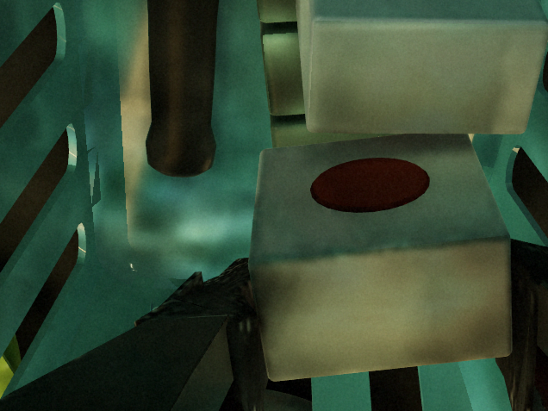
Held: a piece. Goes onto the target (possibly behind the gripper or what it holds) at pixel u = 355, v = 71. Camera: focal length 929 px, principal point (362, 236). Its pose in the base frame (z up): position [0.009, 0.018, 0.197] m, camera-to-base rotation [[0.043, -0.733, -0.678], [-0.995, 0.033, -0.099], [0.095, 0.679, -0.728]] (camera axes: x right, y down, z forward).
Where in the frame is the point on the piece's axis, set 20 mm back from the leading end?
(375, 245)
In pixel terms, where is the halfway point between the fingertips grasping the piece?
(379, 279)
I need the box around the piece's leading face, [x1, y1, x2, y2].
[259, 125, 470, 251]
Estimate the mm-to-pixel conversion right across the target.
5.1
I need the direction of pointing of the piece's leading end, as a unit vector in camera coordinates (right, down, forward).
[-0.06, -0.47, 0.88]
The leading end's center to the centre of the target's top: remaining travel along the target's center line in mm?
32.4 mm
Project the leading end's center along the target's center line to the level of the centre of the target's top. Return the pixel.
(352, 85)
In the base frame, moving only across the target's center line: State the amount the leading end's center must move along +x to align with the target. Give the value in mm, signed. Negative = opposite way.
+3.2
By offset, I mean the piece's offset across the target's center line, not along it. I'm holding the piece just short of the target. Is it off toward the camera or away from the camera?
It's off away from the camera.
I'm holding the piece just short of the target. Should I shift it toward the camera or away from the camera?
I should shift it toward the camera.
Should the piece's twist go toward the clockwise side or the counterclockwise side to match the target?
clockwise
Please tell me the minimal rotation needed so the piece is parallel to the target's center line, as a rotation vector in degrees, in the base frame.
[3, -15, 0]
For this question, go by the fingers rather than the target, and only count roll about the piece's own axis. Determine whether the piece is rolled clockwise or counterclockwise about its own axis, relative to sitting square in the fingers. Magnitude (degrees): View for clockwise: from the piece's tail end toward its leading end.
2 deg counterclockwise
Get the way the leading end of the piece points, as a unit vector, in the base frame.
[-0.25, -0.05, -0.97]
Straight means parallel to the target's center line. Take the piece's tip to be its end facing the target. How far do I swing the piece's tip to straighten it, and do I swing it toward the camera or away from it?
15°, toward the camera
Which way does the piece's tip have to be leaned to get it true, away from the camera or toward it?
Toward
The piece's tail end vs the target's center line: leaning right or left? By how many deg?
0 deg
